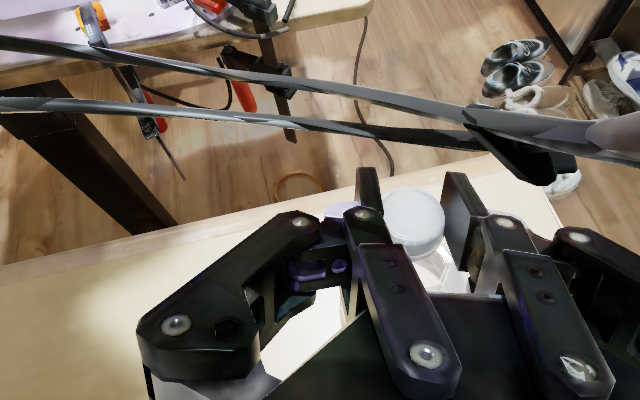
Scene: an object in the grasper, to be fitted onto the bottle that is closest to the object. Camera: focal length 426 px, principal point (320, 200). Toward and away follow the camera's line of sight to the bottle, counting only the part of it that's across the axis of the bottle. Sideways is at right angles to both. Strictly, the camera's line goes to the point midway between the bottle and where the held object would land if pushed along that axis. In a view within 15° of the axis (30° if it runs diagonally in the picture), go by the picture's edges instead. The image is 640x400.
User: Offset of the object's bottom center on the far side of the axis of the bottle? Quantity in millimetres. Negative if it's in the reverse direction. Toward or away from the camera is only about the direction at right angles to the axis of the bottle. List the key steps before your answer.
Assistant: Bottom at (404, 228), bottle at (418, 262)
Gap along the axis ≈ 4.2 mm
Pushed straight on, it lands at (403, 232)
Its miss has a component of 22.9 px away from the camera
Scale that way ≈ 2.32 px/mm
Offset = 22.9 / 2.32 = 9.9 mm
Final answer: 9.9

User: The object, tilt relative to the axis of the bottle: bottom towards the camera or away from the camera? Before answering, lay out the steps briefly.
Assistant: Bottom at (404, 228)
10 mm back along its center line: (409, 215)
If it were straight, that would be at (407, 218)
The difference has a component of 3.2 px away from the camera
At about 2.39 px/mm, that's 3.2 / 2.39 = 1.3 mm
Its top leans asin(1.3 / 10) = 7° that way, so its bottom points towards the camera
Final answer: Towards

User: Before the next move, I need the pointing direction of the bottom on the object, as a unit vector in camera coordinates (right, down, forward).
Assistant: [-0.01, 0.56, 0.83]
